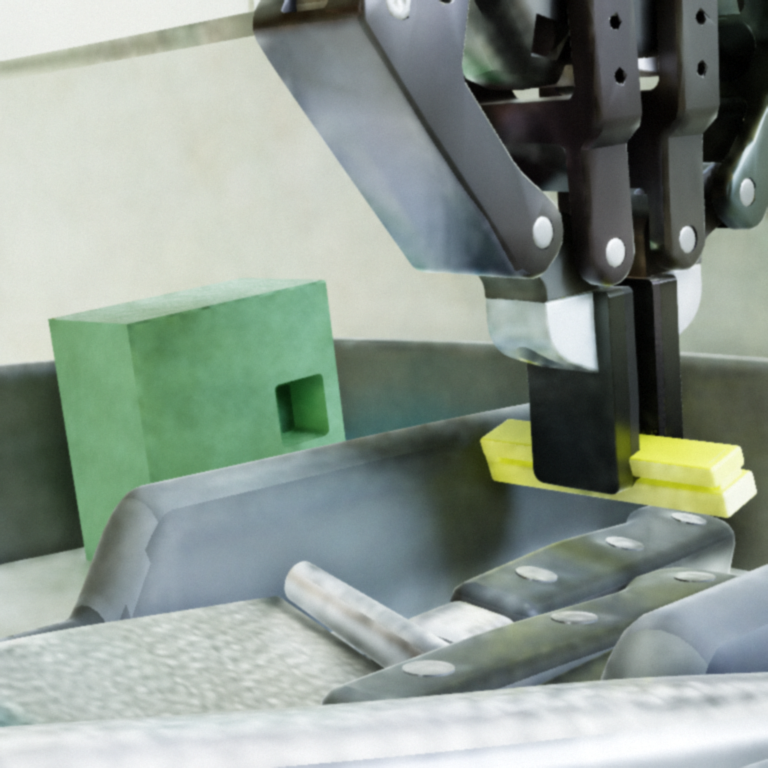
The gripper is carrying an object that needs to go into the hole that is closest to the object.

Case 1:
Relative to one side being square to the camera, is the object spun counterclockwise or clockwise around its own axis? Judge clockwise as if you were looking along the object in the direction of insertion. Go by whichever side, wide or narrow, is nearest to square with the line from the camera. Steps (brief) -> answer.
Across its leading end, its midline runs from [493, 427] to [505, 471]
Square to the camera, that would run from [502, 425] to [496, 474]
So it's rolled about 34° counterclockwise
=> counterclockwise

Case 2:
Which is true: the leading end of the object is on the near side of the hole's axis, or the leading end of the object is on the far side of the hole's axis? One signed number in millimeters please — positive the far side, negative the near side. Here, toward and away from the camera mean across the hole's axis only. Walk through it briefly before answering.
Leading end at [499, 449], hole at [302, 410]
Gap along the axis ≈ 62.9 mm
Pushed straight in, it lands at [302, 424]
Its miss has a component of 1.3 px to the far side
Scale that way ≈ 3.3 px/mm
Offset = 1.3 / 3.3 = 0.4 mm
=> +0.4

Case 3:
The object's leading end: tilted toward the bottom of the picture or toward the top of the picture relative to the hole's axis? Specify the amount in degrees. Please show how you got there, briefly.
Leading end at [499, 449]
50 mm back along its center line: [702, 478]
If it were straight, that would be at [703, 476]
The difference has a component of 2.2 px toward the bottom of the picture
At about 5.59 px/mm, that's 2.2 / 5.59 = 0.4 mm
Its rear end leans asin(0.4 / 50) = 0° that way
=> 0°

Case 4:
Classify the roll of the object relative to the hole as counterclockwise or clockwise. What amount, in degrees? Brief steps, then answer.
Across its leading end, its midline runs from [493, 427] to [505, 471]
Matched to the hole, that would run from [497, 425] to [501, 473]
So it's rolled about 14° counterclockwise
=> counterclockwise, 14°

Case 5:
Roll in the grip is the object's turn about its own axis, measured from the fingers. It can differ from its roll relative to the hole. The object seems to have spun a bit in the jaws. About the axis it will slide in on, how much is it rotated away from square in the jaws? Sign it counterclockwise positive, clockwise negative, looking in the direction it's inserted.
15°

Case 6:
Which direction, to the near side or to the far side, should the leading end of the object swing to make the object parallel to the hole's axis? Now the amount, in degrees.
0°

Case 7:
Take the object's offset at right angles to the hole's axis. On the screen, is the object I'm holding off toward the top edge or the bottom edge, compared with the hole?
bottom

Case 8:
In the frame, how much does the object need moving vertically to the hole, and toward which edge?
3.2 mm, toward the top edge
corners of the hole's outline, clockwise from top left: [274, 385], [322, 372], [329, 434], [282, 448]
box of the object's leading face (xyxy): [477, 417, 520, 482]
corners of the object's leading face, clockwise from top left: [477, 438], [508, 417], [520, 460], [490, 482]
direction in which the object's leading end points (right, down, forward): [-0.67, -0.07, 0.74]
